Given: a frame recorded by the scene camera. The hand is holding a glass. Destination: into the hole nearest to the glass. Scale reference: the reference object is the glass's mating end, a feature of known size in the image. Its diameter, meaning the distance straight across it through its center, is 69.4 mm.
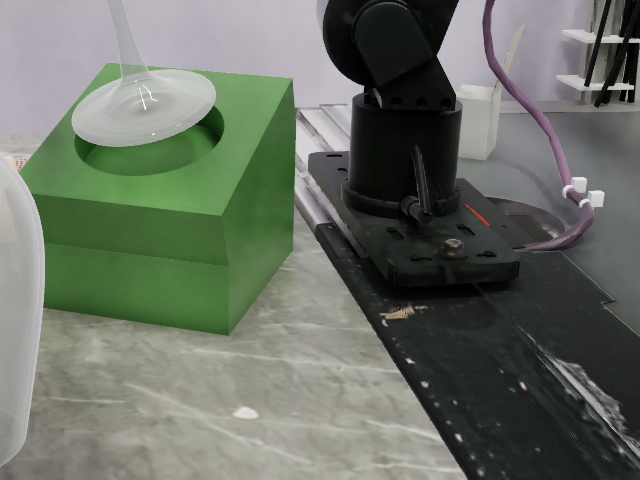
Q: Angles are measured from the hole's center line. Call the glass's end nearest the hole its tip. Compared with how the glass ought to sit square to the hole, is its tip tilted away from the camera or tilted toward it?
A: Toward it
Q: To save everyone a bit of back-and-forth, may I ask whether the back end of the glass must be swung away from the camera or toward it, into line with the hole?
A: Toward
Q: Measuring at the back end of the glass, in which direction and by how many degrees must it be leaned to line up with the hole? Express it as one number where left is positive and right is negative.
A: -4.3°
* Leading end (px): (145, 110)
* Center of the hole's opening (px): (149, 131)
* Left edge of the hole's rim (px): (74, 144)
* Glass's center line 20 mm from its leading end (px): (134, 73)
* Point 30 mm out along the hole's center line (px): (139, 77)
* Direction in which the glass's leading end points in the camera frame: [0.14, 0.80, 0.58]
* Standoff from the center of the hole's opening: 11.7 mm
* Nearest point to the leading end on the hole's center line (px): (145, 111)
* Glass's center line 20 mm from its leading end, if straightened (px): (138, 74)
